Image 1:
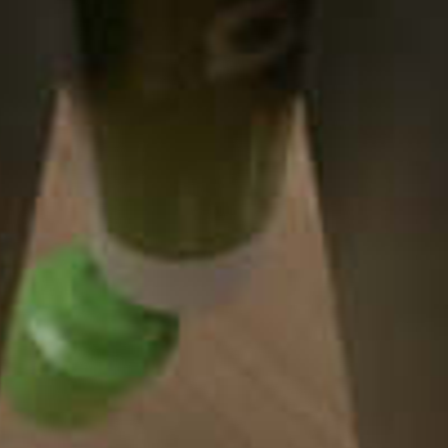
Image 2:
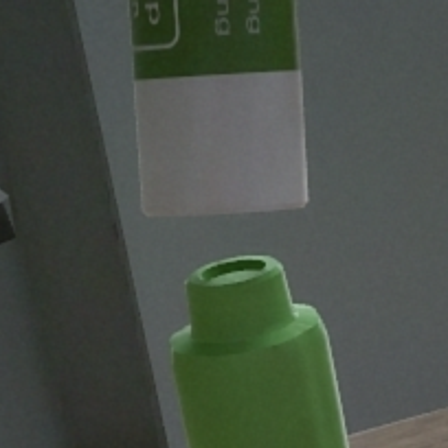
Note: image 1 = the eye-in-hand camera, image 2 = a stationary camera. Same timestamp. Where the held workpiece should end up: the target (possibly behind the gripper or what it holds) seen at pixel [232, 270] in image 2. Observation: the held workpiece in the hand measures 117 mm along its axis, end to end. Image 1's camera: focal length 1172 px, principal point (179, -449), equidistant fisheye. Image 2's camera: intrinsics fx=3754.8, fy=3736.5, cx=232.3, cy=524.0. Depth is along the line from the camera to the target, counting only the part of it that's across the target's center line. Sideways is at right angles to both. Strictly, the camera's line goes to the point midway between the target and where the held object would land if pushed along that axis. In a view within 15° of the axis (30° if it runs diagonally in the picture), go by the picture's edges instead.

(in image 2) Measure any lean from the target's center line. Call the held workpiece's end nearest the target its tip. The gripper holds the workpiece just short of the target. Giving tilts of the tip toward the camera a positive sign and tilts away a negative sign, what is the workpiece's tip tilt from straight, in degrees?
+14°
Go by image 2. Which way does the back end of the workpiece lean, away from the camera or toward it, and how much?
Away from the camera, 14 degrees.
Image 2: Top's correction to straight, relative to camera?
14° toward the camera.
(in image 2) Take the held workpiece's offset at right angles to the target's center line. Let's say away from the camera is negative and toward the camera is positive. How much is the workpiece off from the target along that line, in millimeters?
+5.3 mm
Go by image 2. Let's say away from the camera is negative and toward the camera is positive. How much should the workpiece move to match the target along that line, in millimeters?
-5.3 mm
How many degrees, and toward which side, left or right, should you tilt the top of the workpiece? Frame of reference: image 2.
8 degrees, left
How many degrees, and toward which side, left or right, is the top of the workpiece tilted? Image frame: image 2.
8 degrees, right
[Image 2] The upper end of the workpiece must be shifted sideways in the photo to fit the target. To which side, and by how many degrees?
Left, 8°
